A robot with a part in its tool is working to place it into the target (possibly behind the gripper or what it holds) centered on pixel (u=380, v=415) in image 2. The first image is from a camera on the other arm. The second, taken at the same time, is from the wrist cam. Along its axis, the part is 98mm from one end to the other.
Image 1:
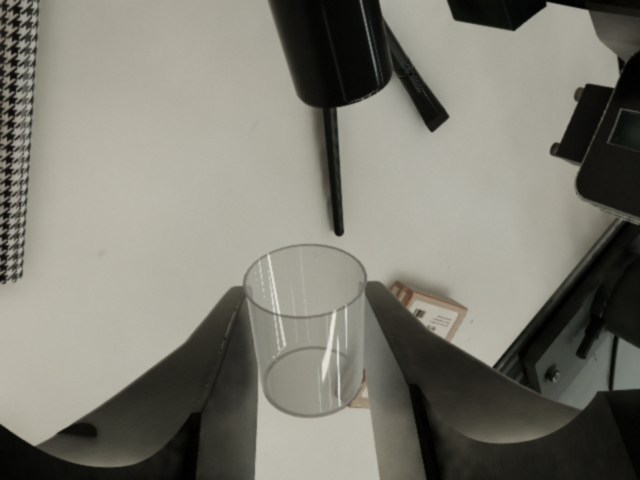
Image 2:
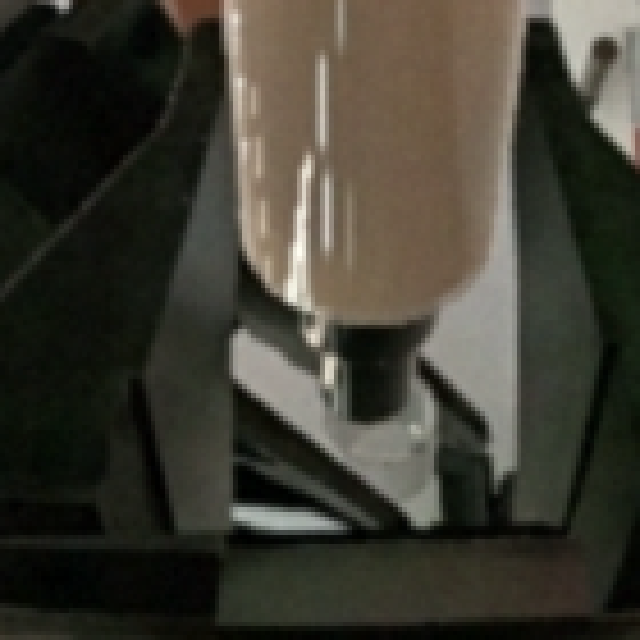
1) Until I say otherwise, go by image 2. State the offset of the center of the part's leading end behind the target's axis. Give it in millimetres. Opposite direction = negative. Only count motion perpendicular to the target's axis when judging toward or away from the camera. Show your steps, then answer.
Image 2: leading end at (366, 389), target at (380, 415)
Image 1: leading end at (345, 86), target at (305, 277)
Let g be the gap along the axis, d the offset away from image 2's camera, and s the offset to the right in image 2
s ≈ -2.0 mm
In image 2 it looks 4.7 mm out along the axis: 0.41 g + 0.91 d + 0.01 s = 4.7
In image 1 it looks 30.5 mm out along the axis: 0.81 g - 0.4 d + 0.43 s = 30.5
Solving: g = 33.8 mm, d = -10.0 mm
Answer: -10.0
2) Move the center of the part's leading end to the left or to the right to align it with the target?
Right
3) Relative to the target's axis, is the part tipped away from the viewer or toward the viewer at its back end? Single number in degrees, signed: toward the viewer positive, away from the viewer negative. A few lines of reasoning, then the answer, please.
Leading end at (366, 389)
50 mm back along its center line: (371, 170)
If it were straight, that would be at (340, 229)
The difference has a component of 58.9 px away from the viewer
At about 6.01 px/mm, that's 58.9 / 6.01 = 9.8 mm
Its back end leans asin(9.8 / 50) = 11° that way, so its leading end points toward the viewer
Answer: -11
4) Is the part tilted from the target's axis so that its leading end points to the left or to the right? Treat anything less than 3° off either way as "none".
Left
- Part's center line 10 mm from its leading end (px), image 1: (330, 28)
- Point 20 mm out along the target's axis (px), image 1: (298, 181)
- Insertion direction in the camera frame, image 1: [0.04, 0.83, 0.55]
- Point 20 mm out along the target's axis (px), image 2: (374, 371)
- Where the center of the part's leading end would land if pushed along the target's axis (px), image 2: (378, 462)
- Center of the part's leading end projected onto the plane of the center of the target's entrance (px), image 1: (350, 257)
